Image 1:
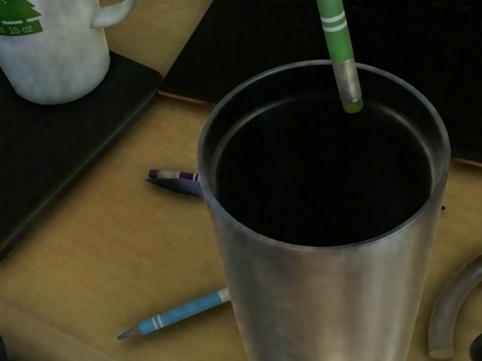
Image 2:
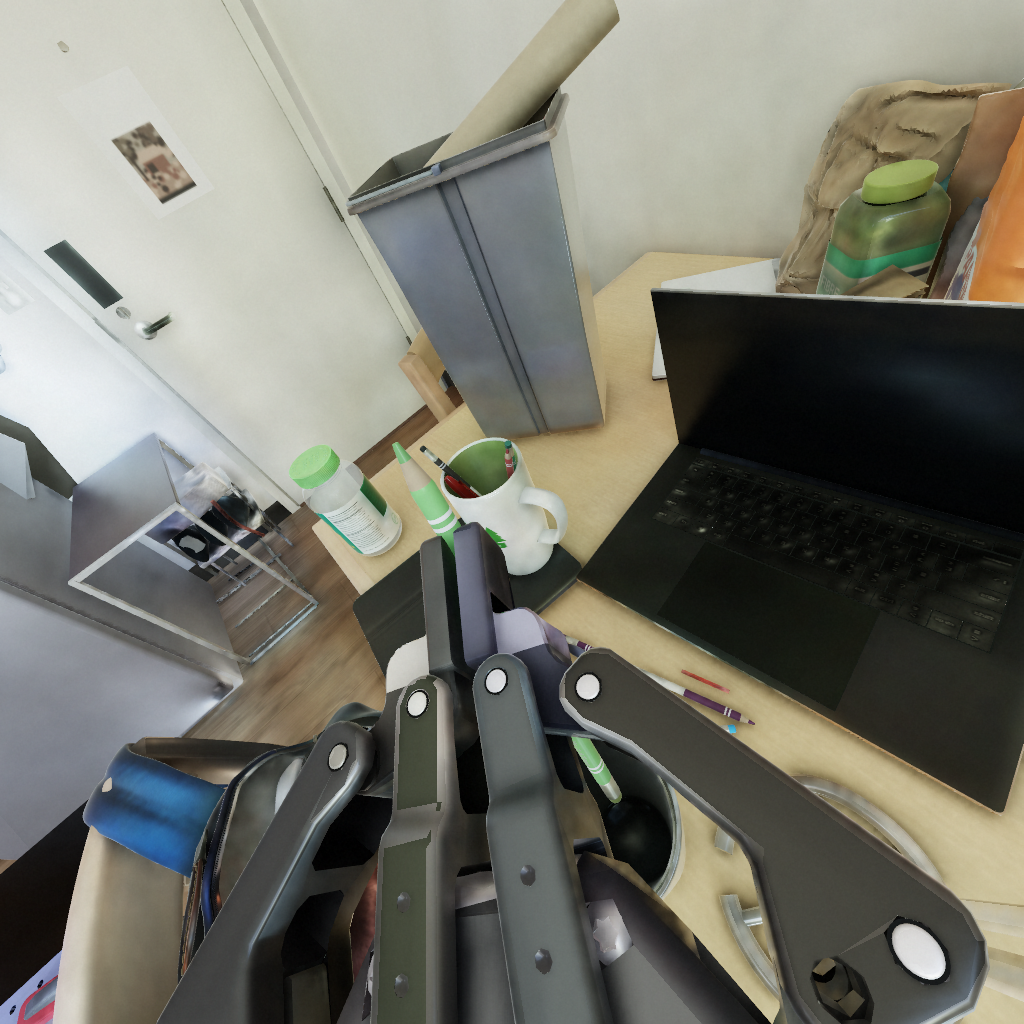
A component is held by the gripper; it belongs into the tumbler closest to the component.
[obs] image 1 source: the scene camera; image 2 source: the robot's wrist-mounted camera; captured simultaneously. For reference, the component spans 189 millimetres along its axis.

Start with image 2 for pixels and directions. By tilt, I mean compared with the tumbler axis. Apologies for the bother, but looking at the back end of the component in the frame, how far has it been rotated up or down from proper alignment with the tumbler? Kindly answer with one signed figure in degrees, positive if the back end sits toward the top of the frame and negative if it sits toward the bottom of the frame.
+16°
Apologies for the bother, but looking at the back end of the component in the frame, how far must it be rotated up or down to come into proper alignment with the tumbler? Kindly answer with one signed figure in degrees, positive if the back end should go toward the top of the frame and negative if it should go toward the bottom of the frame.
-16°
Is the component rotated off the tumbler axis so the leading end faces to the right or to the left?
Right
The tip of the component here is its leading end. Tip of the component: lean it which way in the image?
Left
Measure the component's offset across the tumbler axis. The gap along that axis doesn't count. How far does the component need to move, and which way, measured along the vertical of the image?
4.3 mm toward the bottom
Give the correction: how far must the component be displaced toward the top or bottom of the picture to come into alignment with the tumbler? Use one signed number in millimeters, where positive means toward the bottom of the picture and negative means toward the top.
+4.3 mm
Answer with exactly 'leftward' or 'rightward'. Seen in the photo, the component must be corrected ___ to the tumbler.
leftward
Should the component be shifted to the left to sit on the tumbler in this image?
Yes
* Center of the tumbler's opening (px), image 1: (320, 145)
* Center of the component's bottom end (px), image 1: (354, 109)
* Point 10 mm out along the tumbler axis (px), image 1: (320, 123)
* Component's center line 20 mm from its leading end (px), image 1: (341, 54)
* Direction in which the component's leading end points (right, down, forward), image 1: [0.28, 0.75, 0.60]
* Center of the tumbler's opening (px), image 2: (590, 810)
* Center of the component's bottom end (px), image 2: (615, 796)
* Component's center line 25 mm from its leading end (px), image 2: (599, 770)
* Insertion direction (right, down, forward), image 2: [0.32, 0.61, 0.72]
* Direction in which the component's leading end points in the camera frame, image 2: [0.40, 0.77, 0.50]
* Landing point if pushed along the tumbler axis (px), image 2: (617, 798)
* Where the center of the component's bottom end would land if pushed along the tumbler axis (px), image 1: (353, 122)
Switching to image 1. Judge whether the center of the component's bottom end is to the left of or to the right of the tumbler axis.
Right
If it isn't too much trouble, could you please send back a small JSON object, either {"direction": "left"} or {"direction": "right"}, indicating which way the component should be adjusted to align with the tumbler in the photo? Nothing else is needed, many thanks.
{"direction": "left"}
